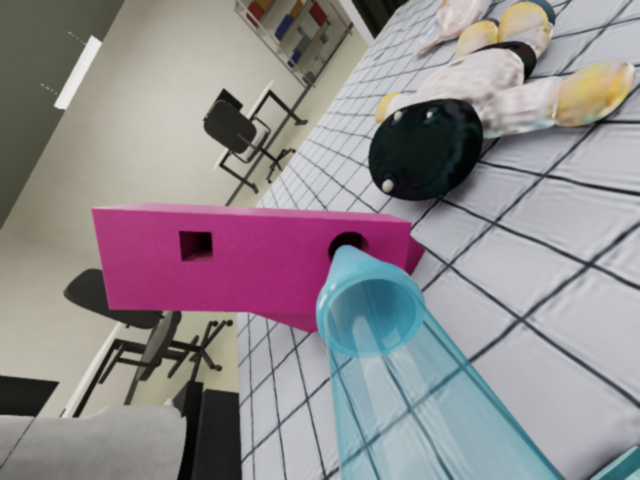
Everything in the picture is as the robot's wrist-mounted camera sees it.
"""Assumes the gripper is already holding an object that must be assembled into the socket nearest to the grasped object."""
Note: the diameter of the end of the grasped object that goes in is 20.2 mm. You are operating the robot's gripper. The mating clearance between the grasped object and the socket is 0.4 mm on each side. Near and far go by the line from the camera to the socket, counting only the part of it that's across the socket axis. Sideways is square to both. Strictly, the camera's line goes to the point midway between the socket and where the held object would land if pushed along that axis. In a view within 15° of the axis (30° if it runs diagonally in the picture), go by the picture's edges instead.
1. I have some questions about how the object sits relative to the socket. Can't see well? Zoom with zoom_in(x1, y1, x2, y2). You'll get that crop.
zoom_in(260, 190, 440, 370)
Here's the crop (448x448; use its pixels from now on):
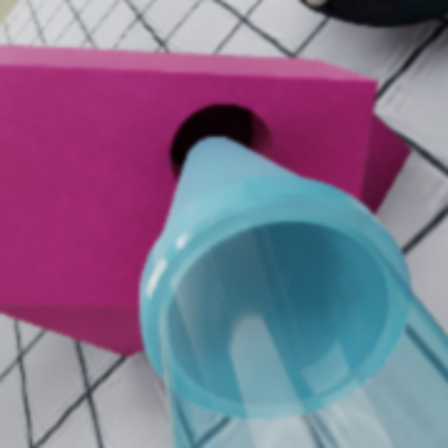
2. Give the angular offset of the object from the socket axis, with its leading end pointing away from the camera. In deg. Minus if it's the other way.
-6
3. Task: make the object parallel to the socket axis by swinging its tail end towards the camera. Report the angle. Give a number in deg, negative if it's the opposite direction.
6
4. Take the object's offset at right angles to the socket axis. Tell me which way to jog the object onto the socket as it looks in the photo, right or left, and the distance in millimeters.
Right, 2 millimeters
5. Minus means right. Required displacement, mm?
-2 mm
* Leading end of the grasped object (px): (214, 162)
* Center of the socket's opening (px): (222, 155)
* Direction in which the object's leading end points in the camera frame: [-0.06, -0.34, 0.94]
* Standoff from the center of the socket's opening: 2 mm
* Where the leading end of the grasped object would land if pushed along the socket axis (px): (212, 159)
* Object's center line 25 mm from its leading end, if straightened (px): (240, 211)
